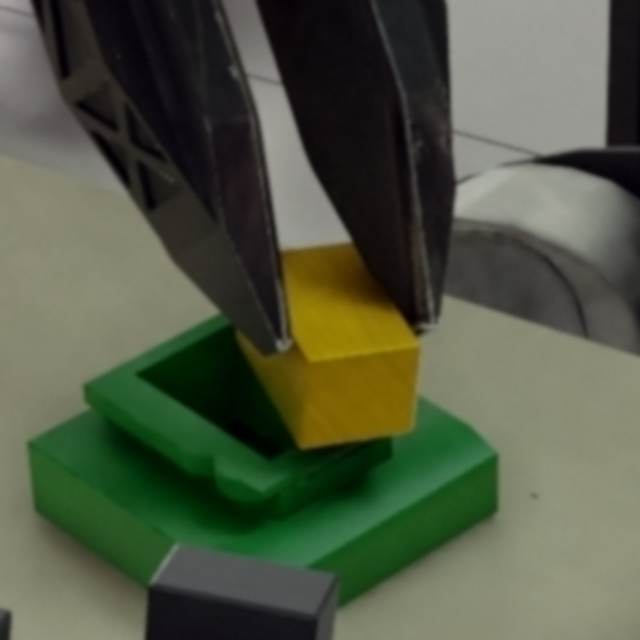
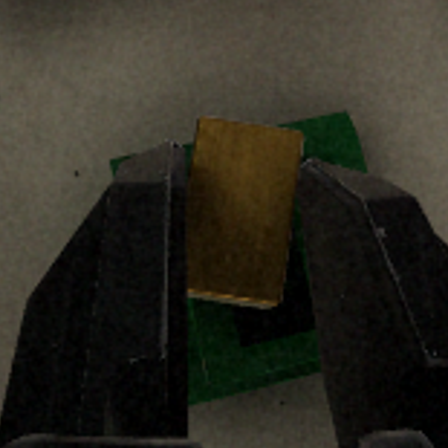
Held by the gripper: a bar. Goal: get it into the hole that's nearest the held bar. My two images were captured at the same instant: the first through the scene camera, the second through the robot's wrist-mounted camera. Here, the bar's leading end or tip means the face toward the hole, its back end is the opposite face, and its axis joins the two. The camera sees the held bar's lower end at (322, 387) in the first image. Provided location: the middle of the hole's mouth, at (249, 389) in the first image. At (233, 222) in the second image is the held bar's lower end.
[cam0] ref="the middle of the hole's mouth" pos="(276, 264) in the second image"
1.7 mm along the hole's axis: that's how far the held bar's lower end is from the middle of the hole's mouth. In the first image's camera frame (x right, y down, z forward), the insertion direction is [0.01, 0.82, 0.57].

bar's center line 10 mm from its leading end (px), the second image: (237, 212)
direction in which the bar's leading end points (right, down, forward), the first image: [-0.09, 0.82, 0.56]
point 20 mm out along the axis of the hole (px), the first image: (242, 262)
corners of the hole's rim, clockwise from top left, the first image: (131, 374), (231, 321), (369, 405), (269, 461)
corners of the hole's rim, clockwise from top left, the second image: (204, 194), (306, 172), (345, 332), (243, 359)
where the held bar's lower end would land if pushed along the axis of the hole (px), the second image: (231, 223)
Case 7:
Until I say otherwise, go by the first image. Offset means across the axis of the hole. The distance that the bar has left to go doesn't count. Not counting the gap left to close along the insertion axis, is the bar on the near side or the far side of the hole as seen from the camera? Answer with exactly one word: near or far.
near
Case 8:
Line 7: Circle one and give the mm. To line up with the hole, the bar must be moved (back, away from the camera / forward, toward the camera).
Back, away from the camera, 2.7 mm
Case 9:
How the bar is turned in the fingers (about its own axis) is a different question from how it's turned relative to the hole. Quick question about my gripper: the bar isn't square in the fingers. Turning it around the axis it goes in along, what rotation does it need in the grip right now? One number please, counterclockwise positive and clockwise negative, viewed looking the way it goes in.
9.2°
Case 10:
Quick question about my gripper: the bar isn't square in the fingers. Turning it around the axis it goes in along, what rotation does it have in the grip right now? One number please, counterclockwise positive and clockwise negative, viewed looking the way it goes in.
-9.2°
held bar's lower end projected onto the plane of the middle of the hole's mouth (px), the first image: (323, 397)
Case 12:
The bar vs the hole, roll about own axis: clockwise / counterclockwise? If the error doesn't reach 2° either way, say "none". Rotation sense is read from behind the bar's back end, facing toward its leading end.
clockwise
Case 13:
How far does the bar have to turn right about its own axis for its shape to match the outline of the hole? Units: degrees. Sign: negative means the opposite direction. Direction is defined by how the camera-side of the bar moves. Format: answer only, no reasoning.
22.4
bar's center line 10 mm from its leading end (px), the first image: (328, 324)
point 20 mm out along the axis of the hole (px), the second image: (306, 258)
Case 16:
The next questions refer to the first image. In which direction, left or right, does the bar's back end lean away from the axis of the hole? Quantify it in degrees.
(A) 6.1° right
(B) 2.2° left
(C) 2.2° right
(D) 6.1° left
A
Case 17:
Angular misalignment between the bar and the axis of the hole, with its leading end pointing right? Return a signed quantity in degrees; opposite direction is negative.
-6.1
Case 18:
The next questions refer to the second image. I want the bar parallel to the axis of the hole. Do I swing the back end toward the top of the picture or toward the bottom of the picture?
down
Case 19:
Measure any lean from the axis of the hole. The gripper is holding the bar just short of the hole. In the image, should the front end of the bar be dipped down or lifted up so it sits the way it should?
up
